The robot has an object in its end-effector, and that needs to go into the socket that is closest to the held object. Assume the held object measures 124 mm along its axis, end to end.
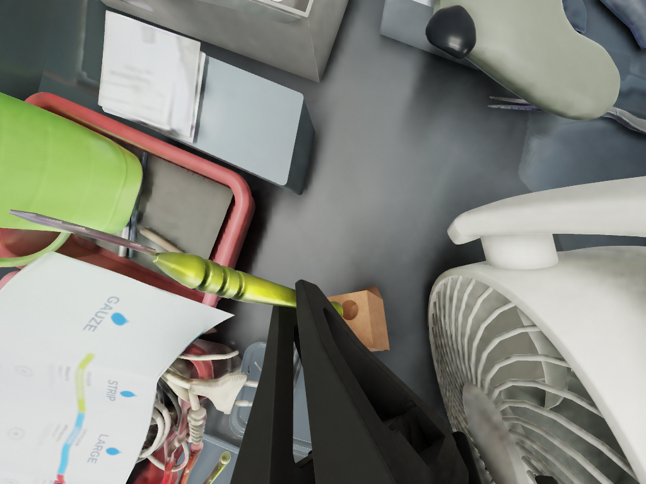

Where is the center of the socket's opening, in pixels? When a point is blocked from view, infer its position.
(349, 309)

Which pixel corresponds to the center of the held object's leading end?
(335, 312)

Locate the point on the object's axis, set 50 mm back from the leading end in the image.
(277, 297)

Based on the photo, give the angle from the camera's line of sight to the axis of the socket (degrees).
27 deg

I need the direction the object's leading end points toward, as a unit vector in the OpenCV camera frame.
[0.51, 0.35, 0.78]

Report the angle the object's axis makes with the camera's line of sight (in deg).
29 deg

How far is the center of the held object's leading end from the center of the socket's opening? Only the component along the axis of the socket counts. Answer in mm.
12 mm

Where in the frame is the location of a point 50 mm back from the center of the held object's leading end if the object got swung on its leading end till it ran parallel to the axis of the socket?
(278, 292)

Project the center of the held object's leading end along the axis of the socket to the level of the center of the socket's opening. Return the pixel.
(344, 315)

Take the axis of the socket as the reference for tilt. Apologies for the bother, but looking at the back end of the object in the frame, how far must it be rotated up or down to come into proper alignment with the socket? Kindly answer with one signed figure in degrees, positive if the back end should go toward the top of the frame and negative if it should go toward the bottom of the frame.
+2°

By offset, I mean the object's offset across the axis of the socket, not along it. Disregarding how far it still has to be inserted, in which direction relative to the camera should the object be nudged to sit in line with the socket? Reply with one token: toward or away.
toward
